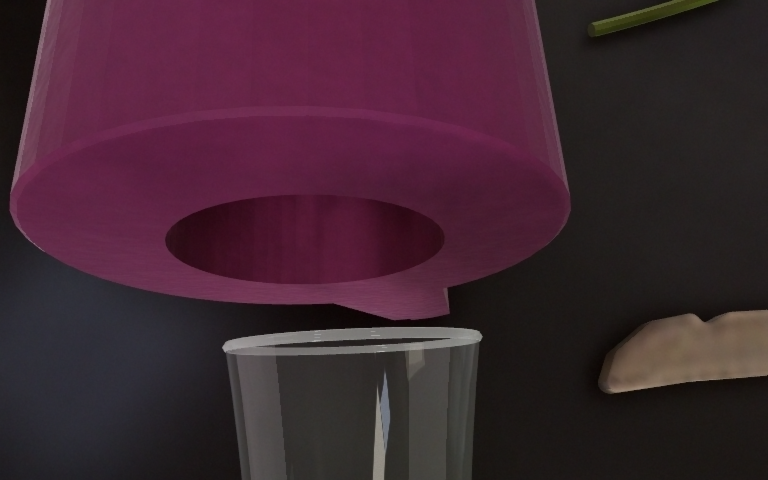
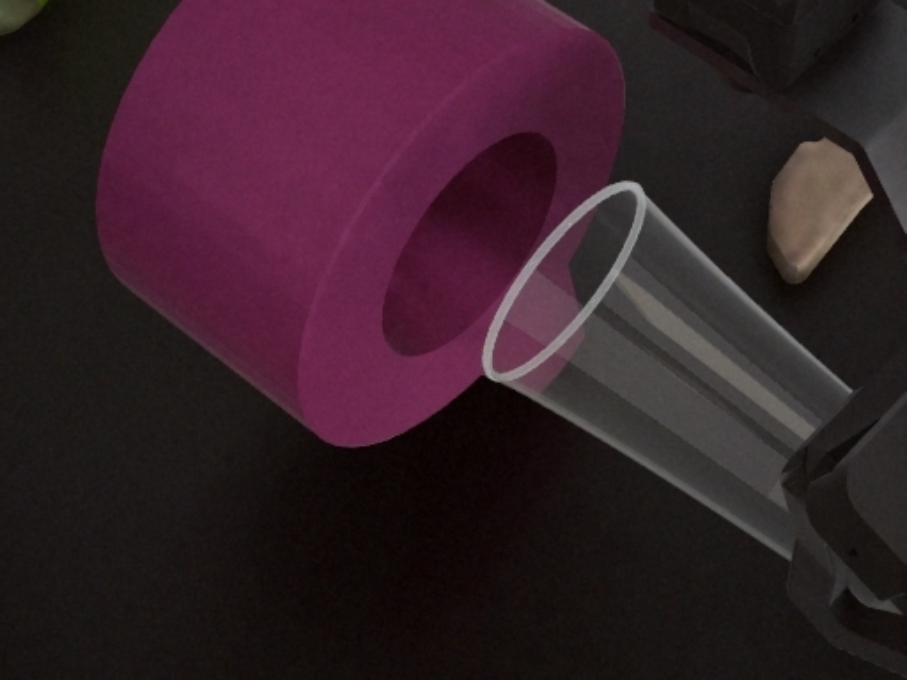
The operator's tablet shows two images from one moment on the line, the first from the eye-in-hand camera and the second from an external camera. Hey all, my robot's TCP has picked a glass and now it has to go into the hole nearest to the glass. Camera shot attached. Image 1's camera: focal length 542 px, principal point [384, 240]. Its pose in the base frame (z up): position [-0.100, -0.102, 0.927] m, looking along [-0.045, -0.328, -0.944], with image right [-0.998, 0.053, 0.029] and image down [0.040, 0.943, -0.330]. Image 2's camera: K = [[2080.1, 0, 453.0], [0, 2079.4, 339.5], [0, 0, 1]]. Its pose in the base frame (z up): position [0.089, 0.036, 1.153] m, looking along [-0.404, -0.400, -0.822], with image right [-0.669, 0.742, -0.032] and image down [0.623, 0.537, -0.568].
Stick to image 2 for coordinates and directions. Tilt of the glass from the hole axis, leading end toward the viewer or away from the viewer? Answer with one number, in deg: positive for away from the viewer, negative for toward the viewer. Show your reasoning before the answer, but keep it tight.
If it were straight, the glass would be seen about 68° from end-on
It's seen about 72° from end-on
Its back end leans 72 - 68 = 4° away from the viewer, so its leading end points toward the viewer
Answer: -4

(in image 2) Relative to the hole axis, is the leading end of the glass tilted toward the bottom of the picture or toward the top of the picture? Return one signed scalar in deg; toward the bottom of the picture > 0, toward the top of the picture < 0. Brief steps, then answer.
Leading end at [562, 280]
50 mm back along its center line: [763, 434]
If it were straight, that would be at [766, 421]
The difference has a component of 12.5 px toward the bottom of the picture
At about 5.34 px/mm, that's 12.5 / 5.34 = 2.3 mm
Its back end leans asin(2.3 / 50) = 3° that way, so its leading end points toward the top of the picture
Answer: -3

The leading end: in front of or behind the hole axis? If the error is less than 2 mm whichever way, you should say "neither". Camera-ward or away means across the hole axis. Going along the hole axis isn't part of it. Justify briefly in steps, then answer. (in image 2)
Image 2: leading end at [562, 280], hole at [472, 246]
Image 1: leading end at [354, 339], hole at [309, 249]
Let g be the gap along the axis, d the offset away from image 2's camera, and s the offset downward in image 2
s ≈ -4.6 mm
In image 2 it looks 18.5 mm out along the axis: 0.91 g + 0.42 d = 18.5
In image 1 it looks 8.2 mm across the axis (right is positive): 0.57 d - 0.82 s = 8.2
Solving: g = 16.7 mm, d = 7.8 mm
Answer: Behind
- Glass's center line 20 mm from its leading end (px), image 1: [357, 451]
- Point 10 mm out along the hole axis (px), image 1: [310, 301]
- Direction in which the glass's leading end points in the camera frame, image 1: [-0.05, -0.97, 0.24]
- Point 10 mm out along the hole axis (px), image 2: [510, 273]
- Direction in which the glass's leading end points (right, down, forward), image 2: [-0.74, -0.59, 0.33]
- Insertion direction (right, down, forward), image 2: [-0.74, -0.54, 0.40]
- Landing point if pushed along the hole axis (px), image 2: [498, 236]
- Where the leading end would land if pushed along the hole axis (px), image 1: [351, 255]
